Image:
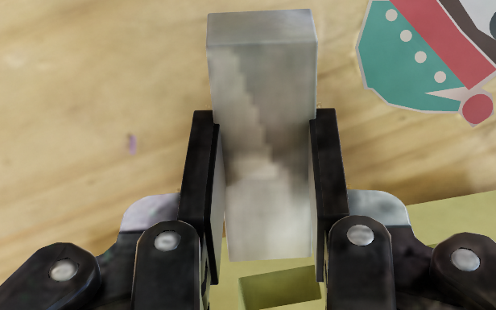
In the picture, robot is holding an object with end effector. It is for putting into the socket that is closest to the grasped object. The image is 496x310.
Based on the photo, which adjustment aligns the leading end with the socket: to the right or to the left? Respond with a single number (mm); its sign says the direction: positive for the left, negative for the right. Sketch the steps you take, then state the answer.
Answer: Leading end at [269, 240], socket at [278, 287]
Gap along the axis ≈ 18.7 mm
Pushed straight in, it lands at [279, 288]
Its miss has a component of 0.5 px to the right
Scale that way ≈ 3.16 px/mm
Offset = 0.5 / 3.16 = 0.2 mm
=> 0.2

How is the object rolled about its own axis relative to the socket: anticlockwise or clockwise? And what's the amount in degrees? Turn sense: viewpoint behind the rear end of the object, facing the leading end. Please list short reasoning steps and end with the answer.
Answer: Across its leading end, its midline runs from [228, 243] to [309, 238]
Matched to the socket, that would run from [228, 244] to [309, 237]
So it's rolled about 1° clockwise
=> Clockwise, 1 degree

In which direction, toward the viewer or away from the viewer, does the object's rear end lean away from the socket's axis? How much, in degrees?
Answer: Toward, 14 degrees

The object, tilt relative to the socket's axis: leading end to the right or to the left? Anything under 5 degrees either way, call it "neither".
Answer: Left

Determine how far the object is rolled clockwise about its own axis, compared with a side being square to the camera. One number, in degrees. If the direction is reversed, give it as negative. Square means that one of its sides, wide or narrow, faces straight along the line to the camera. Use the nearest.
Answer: -1

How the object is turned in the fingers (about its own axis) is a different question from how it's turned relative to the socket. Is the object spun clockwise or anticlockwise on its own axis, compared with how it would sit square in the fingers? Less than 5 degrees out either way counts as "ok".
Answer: ok

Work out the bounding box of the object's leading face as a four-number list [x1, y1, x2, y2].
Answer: [228, 219, 312, 263]

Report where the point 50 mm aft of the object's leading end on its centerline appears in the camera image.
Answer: [264, 112]

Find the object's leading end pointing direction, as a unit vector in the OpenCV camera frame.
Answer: [0.01, 0.78, 0.63]

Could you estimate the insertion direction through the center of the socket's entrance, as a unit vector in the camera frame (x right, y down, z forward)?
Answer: [0.16, 0.89, 0.43]

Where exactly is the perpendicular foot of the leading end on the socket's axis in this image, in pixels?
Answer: [268, 240]
